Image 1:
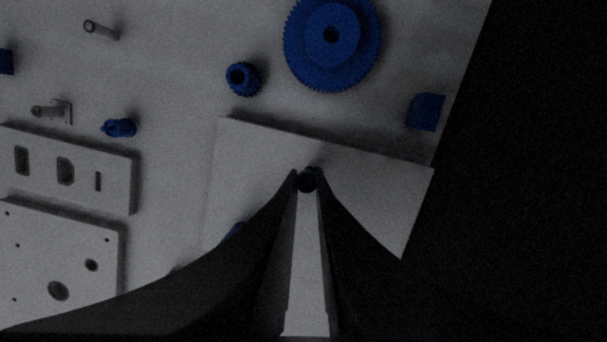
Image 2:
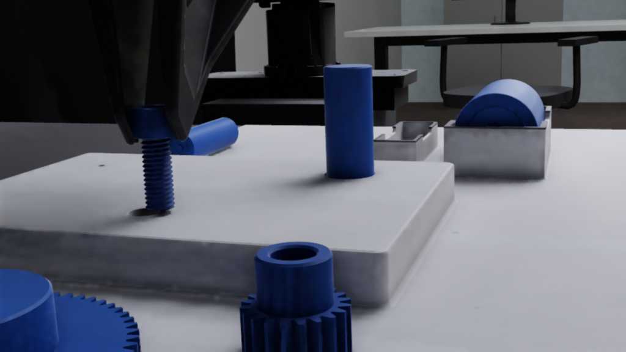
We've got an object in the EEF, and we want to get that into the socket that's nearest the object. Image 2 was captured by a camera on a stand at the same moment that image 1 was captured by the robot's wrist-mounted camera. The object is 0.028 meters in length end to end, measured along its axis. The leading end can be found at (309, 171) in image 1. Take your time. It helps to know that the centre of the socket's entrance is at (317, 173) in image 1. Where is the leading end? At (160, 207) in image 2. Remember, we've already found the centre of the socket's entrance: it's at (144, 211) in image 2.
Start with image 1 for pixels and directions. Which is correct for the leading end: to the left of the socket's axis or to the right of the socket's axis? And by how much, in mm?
Left, 5.2 mm
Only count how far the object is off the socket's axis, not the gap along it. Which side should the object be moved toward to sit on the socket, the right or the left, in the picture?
right
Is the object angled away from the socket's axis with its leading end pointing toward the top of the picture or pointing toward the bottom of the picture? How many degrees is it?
Up, 1 degree
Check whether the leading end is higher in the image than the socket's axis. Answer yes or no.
Yes
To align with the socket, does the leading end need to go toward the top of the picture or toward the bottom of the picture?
Down
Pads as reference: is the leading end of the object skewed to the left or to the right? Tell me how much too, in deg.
Right, 3 degrees
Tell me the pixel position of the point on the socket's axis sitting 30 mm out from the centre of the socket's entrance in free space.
(315, 185)
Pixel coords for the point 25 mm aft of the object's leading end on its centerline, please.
(306, 181)
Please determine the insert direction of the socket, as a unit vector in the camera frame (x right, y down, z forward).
[0.09, -0.22, 0.97]
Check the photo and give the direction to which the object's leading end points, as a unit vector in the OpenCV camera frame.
[0.09, -0.23, 0.97]
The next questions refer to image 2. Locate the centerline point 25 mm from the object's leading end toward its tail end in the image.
(154, 118)
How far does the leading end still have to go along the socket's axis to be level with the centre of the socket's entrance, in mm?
1.5 mm
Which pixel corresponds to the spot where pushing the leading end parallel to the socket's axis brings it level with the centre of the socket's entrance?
(160, 212)
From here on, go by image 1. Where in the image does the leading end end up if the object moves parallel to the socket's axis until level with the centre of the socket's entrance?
(309, 170)
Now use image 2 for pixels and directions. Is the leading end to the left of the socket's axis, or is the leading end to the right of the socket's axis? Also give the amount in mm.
Right, 4.5 mm
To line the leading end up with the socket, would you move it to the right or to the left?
Left
